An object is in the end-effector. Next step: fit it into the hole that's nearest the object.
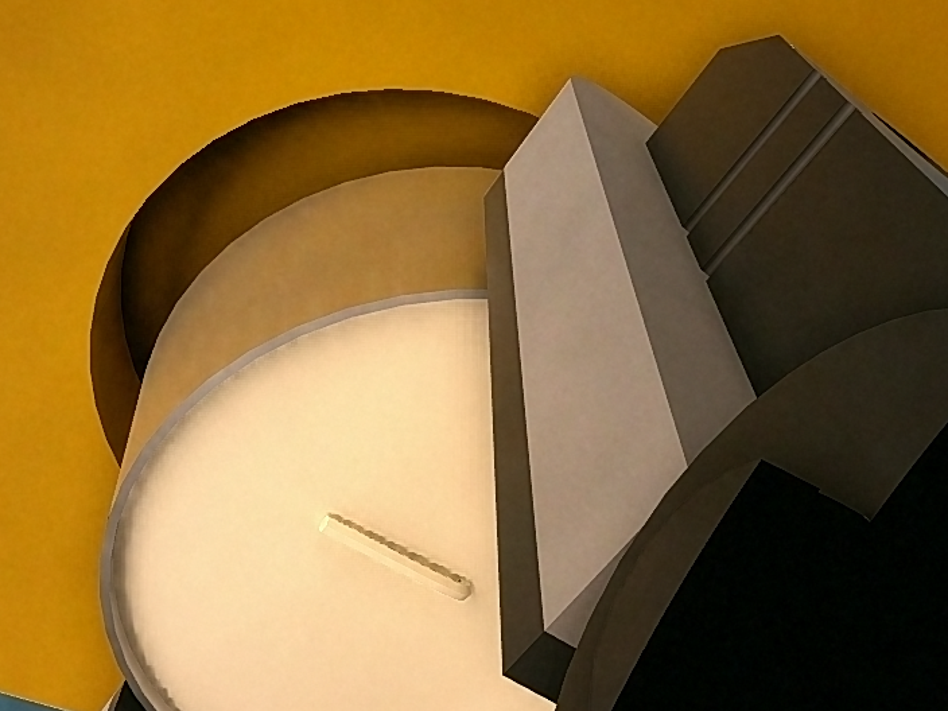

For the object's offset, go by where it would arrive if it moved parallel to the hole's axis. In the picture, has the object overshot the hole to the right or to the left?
It has overshot to the right.
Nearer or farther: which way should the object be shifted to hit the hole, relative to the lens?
Nearer
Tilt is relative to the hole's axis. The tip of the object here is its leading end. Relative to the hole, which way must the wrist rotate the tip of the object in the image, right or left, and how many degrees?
Right, 4 degrees
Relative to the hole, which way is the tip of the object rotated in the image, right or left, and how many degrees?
Left, 4 degrees
